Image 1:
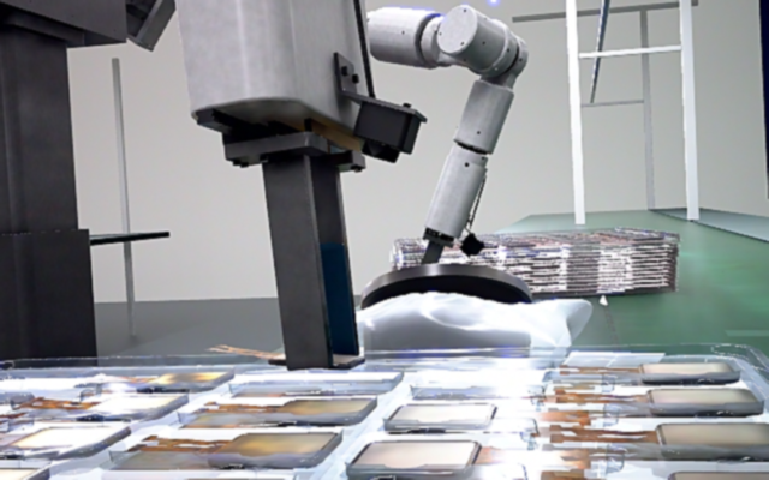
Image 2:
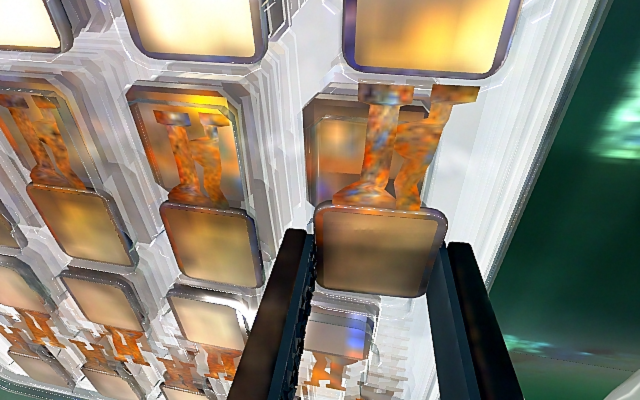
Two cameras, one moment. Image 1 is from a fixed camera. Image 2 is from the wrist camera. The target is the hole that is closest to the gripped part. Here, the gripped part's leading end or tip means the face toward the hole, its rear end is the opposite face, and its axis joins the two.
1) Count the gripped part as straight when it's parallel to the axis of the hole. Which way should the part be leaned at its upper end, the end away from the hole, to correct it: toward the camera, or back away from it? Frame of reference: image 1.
Toward the camera
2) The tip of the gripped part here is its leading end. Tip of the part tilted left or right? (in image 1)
Left
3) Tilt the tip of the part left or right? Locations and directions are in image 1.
Right
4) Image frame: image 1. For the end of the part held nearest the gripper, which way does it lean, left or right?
right
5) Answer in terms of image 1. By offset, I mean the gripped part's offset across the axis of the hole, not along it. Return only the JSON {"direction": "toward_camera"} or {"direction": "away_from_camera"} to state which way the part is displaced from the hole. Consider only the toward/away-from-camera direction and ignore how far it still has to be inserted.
{"direction": "away_from_camera"}
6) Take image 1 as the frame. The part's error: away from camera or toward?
Away from the camera.
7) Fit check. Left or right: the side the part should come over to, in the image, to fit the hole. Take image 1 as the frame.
Left
